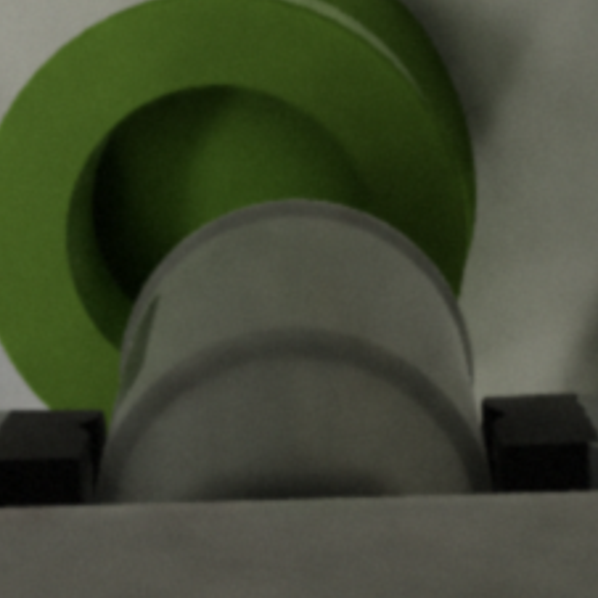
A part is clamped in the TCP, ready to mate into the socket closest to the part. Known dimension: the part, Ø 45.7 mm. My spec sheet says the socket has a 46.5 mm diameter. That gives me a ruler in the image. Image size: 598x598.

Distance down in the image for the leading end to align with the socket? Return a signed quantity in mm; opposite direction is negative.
-11.2
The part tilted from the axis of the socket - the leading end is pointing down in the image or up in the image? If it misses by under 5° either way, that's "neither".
neither
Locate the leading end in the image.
(296, 371)
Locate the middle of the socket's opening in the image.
(219, 238)
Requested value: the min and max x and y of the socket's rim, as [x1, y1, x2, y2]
[65, 84, 373, 389]
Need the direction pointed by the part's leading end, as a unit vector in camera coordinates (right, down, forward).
[0.01, -0.05, 1.00]
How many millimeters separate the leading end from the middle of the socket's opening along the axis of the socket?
Can't tell exactly from nearly end-on: probably 26 to 49 mm. A side view would settle it.
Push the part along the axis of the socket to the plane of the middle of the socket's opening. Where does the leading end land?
(300, 311)
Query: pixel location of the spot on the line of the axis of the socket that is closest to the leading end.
(202, 287)
